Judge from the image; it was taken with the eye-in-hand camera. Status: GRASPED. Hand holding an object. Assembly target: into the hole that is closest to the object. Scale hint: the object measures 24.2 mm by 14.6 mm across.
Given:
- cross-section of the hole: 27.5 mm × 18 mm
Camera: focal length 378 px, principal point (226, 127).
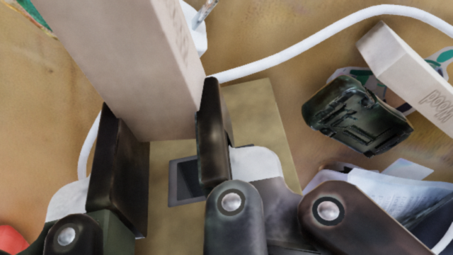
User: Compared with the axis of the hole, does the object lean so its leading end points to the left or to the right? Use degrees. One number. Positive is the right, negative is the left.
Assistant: 4
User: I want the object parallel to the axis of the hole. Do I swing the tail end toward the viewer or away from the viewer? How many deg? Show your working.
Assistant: If it were straight, the object would be seen about 50° from end-on
It's seen about 41° from end-on
Its tail end leans 50 - 41 = 9° toward the viewer, so its leading end points away from the viewer
Answer: away, 9°
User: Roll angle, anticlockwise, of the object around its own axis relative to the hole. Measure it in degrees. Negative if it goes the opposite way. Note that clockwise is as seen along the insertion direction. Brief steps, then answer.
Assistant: Across its leading end, its midline runs from (139, 123) to (213, 118)
Matched to the hole, that would run from (138, 129) to (212, 112)
So it's rolled about 11° clockwise
Answer: -11
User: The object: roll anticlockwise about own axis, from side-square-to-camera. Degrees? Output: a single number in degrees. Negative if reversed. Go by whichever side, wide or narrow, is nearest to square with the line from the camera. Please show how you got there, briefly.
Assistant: Across its leading end, its midline runs from (139, 123) to (213, 118)
Square to the camera, that would run from (140, 139) to (209, 103)
So it's rolled about 30° clockwise
Answer: -30
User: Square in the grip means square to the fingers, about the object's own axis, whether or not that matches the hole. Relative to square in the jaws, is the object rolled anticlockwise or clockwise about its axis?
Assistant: clockwise
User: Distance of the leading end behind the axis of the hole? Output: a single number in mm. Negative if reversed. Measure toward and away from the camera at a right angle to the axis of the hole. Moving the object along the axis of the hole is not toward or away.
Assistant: -0.8
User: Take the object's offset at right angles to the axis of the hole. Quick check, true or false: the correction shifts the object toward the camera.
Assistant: False
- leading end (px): (175, 121)
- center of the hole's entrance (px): (212, 174)
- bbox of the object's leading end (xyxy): [134, 99, 215, 143]
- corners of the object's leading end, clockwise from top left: (143, 105), (215, 99), (210, 138), (134, 143)
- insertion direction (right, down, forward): [0.19, 0.70, 0.69]
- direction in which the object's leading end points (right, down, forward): [0.20, 0.56, 0.80]
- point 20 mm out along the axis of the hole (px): (200, 137)
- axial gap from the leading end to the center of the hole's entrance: 31.0 mm
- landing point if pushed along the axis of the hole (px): (199, 181)
